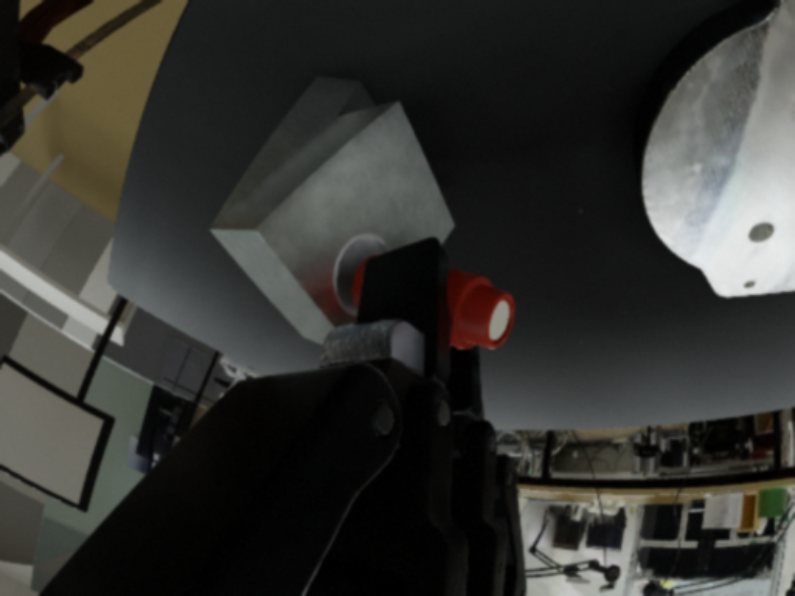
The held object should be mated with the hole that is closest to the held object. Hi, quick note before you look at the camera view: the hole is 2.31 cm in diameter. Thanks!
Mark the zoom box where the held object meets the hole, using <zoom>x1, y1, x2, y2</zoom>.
<zoom>330, 170, 590, 430</zoom>
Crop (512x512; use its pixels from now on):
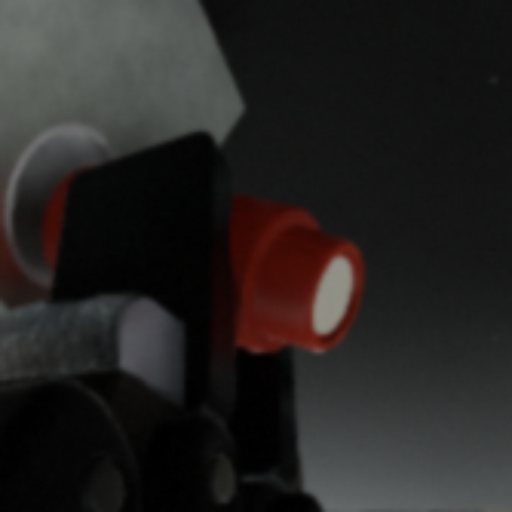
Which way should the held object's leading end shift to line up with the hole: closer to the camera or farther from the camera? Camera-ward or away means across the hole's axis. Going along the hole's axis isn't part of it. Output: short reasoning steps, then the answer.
Leading end at (88, 224), hole at (69, 207)
Gap along the axis ≈ 1.8 mm
Pushed straight in, it lands at (79, 222)
Its miss has a component of 13.0 px farther from the camera
Scale that way ≈ 4.56 px/mm
Offset = 13.0 / 4.56 = 2.9 mm
Answer: Closer
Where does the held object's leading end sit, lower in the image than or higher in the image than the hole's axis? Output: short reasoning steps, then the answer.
Leading end at (88, 224), hole at (69, 207)
Gap along the axis ≈ 1.8 mm
Pushed straight in, it lands at (79, 222)
Its miss has a component of 13.3 px down in the image
Scale that way ≈ 6.46 px/mm
Offset = 13.3 / 6.46 = 2.1 mm
Answer: Lower
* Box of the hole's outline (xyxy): [11, 131, 120, 280]
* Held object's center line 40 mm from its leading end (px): (310, 289)
